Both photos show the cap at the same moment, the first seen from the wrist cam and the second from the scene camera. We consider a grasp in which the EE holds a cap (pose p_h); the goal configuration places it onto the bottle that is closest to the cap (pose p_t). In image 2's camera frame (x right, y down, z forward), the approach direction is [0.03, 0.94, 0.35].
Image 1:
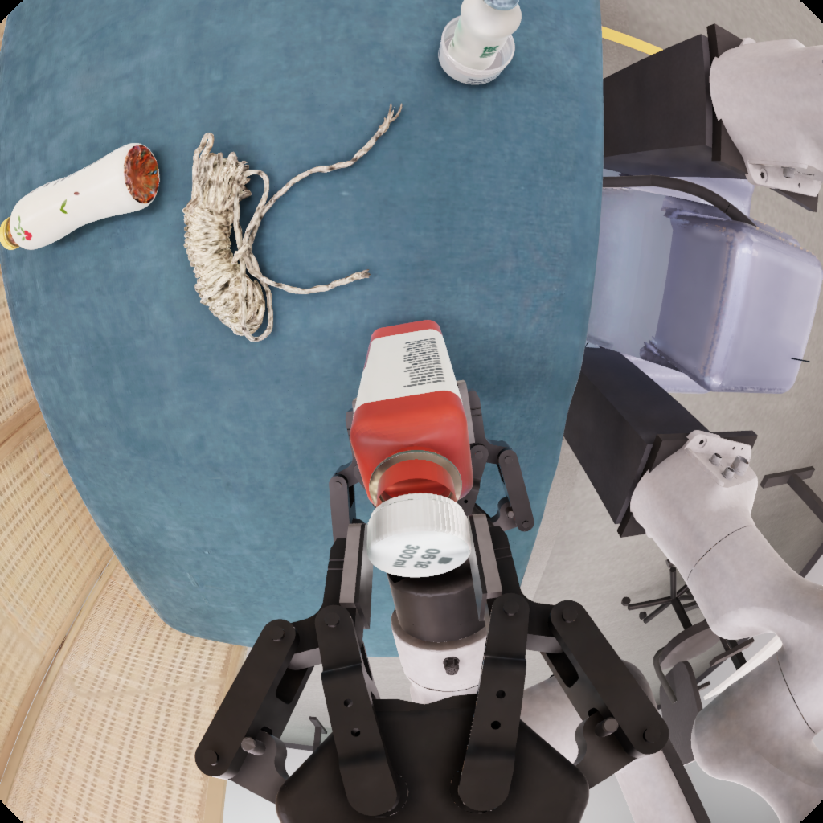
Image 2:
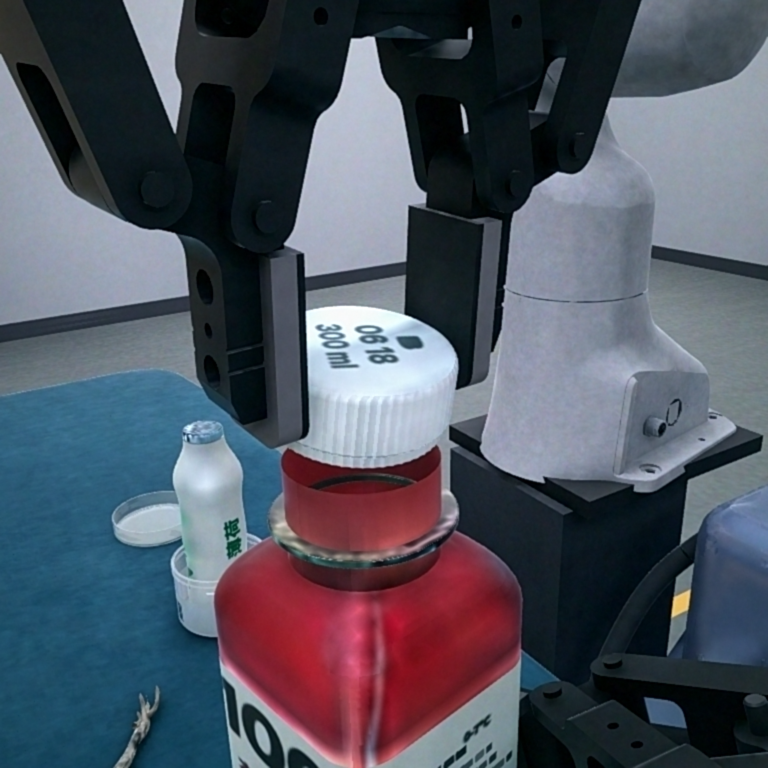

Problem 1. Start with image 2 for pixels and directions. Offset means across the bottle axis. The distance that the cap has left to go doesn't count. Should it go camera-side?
Yes.
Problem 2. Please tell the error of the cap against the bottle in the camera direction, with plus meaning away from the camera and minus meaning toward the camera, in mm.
+1.9 mm
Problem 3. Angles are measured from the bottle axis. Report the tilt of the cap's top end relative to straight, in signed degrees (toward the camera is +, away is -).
+10°
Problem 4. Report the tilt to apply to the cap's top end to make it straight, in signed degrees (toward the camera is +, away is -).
-10°
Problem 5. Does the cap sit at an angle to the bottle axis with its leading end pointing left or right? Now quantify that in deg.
7° left
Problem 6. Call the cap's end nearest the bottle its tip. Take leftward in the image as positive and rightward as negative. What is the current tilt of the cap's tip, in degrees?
7°
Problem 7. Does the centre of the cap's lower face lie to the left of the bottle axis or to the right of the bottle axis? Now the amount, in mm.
1.0 mm left
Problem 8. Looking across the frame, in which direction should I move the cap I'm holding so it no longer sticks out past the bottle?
To the right.
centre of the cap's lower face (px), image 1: (417, 520)
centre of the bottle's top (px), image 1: (415, 489)
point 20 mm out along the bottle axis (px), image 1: (417, 521)
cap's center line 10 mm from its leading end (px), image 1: (418, 541)
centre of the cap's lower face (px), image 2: (355, 415)
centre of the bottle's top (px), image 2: (363, 508)
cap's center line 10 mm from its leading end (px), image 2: (359, 375)
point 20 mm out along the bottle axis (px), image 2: (360, 426)
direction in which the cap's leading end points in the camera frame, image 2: [-0.10, 0.86, 0.50]
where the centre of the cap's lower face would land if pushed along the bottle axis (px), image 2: (358, 504)
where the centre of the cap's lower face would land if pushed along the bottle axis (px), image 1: (415, 486)
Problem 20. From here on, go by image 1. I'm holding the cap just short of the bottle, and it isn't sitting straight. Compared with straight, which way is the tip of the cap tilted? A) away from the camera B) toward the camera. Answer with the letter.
B
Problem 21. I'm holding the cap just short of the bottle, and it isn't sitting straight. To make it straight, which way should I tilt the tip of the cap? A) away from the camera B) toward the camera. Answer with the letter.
A
